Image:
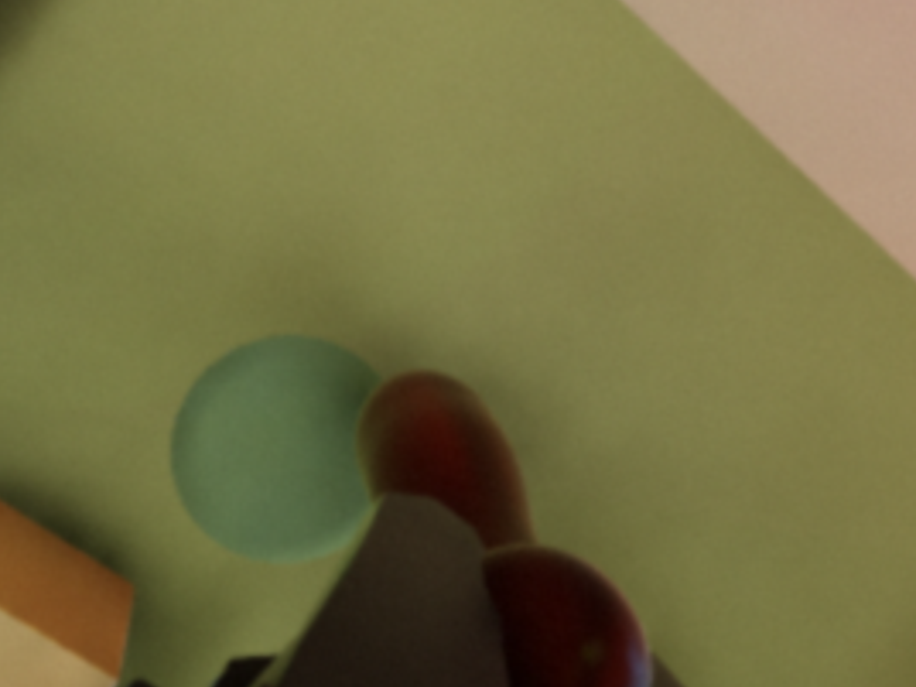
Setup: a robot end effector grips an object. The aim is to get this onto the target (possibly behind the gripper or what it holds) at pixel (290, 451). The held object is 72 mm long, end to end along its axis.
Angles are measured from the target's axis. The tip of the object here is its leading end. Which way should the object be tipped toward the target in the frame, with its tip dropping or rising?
dropping
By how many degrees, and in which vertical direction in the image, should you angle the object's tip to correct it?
4° down
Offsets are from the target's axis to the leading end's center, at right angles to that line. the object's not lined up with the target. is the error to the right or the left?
to the right
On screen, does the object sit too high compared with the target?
Yes
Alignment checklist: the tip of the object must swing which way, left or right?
left
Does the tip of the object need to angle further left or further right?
Further left
